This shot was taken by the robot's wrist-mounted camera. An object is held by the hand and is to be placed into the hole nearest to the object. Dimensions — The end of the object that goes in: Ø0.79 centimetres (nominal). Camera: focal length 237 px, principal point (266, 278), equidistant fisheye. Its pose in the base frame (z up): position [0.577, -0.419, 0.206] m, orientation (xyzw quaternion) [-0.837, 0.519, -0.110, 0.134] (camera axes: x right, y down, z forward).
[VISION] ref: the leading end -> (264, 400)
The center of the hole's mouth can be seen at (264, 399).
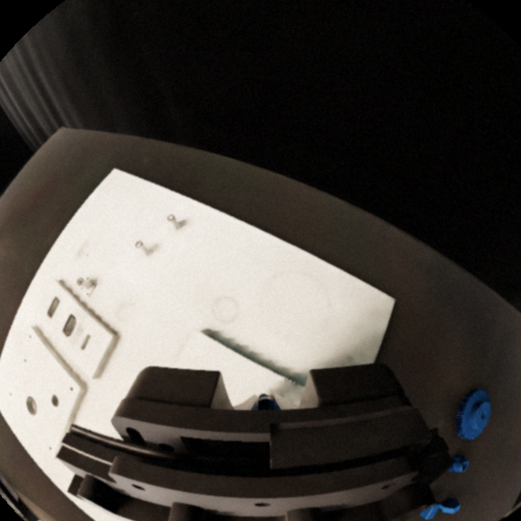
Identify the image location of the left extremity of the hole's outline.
(258, 399)
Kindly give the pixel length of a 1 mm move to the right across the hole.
1.3
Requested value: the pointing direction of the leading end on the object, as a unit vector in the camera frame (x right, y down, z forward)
[-0.04, 0.35, 0.94]
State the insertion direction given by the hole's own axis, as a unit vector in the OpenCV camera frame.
[-0.05, 0.34, 0.94]
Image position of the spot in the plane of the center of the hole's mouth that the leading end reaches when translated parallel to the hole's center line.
(264, 400)
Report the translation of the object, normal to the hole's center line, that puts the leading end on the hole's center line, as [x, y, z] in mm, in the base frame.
[1.1, 1.1, 0.0]
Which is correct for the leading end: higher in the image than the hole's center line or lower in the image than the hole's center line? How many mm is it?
Lower, 1 mm
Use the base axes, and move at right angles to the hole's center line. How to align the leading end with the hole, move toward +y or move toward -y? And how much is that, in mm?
+y, 1 mm
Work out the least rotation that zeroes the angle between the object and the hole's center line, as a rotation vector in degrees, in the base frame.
[1, -1, 0]
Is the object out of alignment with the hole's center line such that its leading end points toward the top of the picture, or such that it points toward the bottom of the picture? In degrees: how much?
Down, 1°
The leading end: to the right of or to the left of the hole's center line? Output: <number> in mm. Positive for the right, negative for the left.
1
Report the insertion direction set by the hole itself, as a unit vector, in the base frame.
[0.00, 0.00, -1.00]
